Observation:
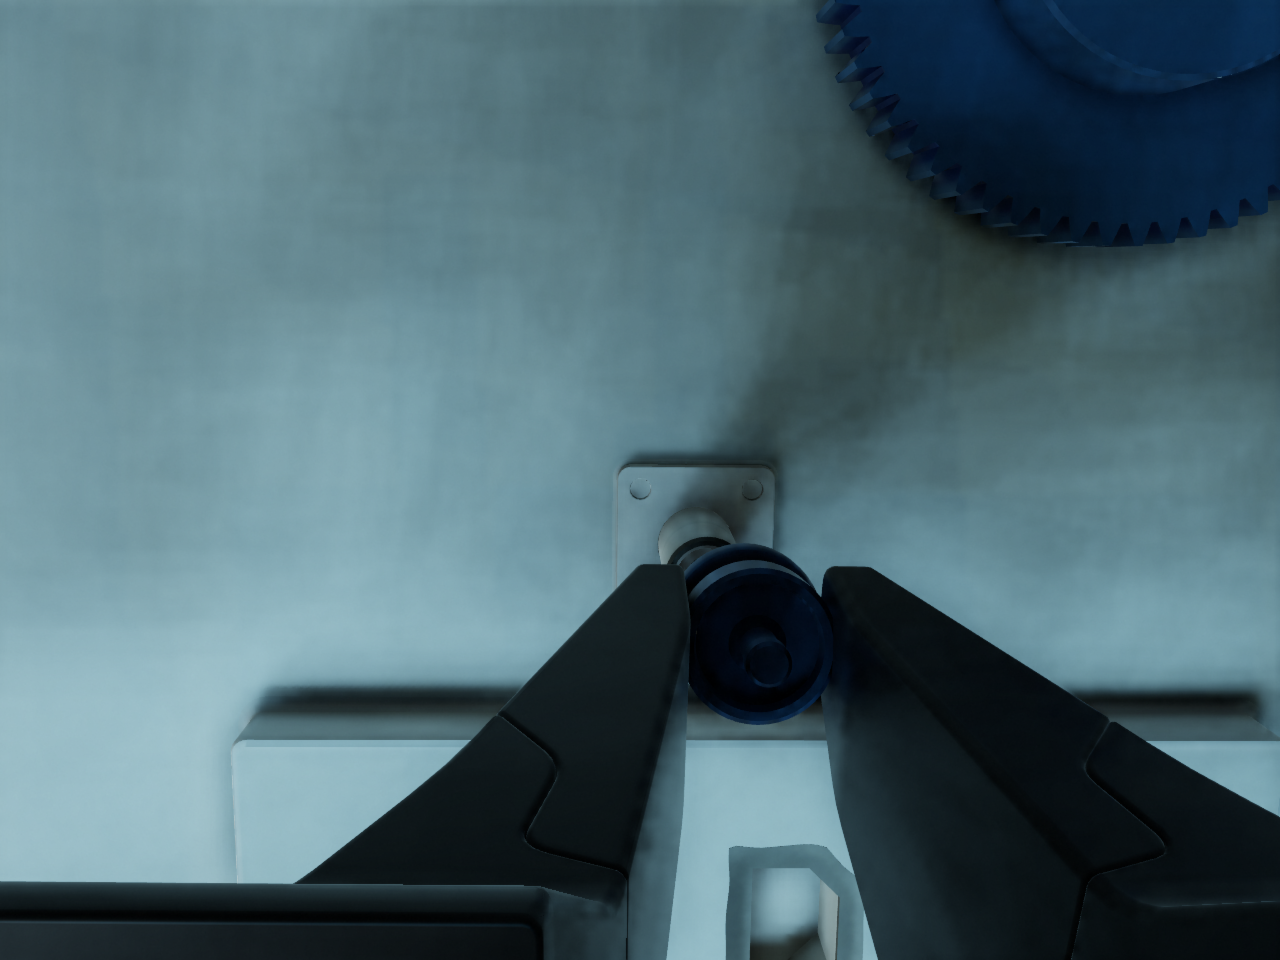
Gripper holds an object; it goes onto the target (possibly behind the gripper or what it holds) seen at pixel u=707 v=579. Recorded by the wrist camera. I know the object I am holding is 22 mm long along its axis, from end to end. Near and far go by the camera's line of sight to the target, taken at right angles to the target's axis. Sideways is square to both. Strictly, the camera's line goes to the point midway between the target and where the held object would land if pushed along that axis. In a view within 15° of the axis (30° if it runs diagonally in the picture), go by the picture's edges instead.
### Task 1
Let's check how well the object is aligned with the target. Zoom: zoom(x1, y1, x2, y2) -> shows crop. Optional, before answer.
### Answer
zoom(540, 440, 860, 760)
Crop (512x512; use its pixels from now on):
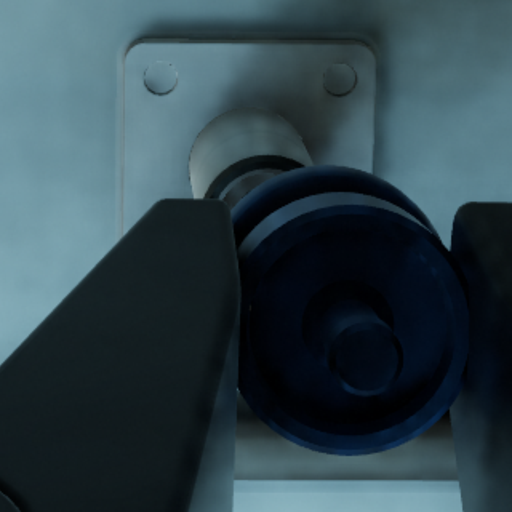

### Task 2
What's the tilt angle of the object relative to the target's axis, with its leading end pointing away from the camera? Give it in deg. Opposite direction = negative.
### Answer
7

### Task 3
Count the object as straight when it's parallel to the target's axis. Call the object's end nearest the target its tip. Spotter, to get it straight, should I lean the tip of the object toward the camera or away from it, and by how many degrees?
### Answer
Toward the camera, 7°

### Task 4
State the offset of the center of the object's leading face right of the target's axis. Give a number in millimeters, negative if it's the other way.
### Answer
2.0

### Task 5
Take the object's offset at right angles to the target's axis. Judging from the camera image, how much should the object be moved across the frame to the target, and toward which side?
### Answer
2.0 mm toward the left

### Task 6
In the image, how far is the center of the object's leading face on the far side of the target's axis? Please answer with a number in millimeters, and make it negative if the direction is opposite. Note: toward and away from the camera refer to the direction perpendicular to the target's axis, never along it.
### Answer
4.2
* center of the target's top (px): (267, 222)
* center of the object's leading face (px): (324, 284)
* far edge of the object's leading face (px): (365, 396)
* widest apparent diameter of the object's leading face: 241 px
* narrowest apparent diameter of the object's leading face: 237 px
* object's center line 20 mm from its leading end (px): (361, 350)
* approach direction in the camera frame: [-0.03, -0.18, 0.98]
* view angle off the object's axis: 11 deg
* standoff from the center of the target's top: 2.3 mm
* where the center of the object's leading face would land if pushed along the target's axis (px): (320, 273)
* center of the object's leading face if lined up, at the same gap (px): (270, 232)
